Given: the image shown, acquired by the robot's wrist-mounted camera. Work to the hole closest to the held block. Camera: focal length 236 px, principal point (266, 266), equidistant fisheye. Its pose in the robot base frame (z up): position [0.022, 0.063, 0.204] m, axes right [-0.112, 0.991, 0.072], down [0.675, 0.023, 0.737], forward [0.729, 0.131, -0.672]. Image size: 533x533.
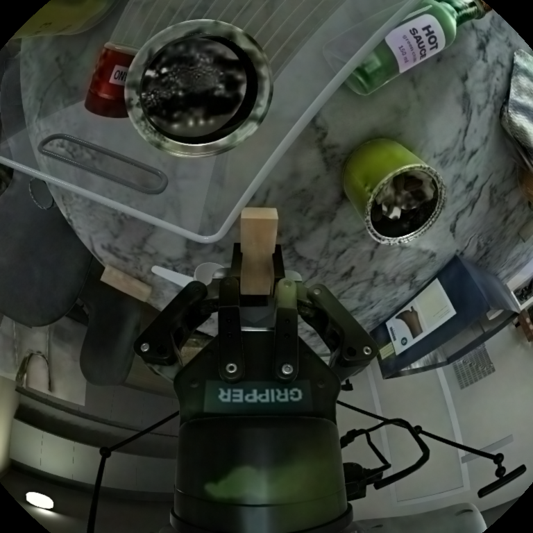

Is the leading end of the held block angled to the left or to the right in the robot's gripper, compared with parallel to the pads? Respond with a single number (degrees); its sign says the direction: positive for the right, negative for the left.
0

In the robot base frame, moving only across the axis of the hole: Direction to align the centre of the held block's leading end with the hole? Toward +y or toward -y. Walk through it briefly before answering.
Move to the right ≈ -2.2 mm, along [-0.06, 1.00, 0.06]
Move further from the camera ≈ -2.8 mm, along [0.00, 0.06, -1.00]
y: -2.2 × 1.0 + -2.8 × 0.06 = -2.4 mm
Answer: -y

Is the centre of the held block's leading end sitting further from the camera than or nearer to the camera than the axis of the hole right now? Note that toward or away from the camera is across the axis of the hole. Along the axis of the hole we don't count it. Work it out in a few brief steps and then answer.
Leading end at (255, 288), hole at (252, 298)
Gap along the axis ≈ 11.2 mm
Pushed straight in, it lands at (255, 296)
Its miss has a component of 2.5 px further from the camera
Scale that way ≈ 0.9 px/mm
Offset = 2.5 / 0.9 = 2.8 mm
Answer: Further

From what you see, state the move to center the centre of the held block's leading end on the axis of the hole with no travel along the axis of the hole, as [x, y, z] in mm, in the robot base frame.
[0.1, -2.4, 2.7]

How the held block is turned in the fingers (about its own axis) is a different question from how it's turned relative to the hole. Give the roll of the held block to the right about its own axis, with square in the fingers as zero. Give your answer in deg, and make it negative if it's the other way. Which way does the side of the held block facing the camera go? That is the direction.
1

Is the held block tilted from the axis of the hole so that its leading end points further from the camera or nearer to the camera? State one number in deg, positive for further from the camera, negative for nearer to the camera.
-5

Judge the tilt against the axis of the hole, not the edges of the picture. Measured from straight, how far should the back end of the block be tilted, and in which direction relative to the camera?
5°, toward the camera

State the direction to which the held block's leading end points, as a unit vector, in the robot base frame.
[1.00, 0.04, 0.08]
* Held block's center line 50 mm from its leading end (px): (257, 242)
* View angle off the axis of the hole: 35 deg
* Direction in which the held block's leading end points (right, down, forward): [-0.07, 0.73, 0.68]
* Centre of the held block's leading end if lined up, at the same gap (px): (252, 291)
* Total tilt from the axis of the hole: 5 deg
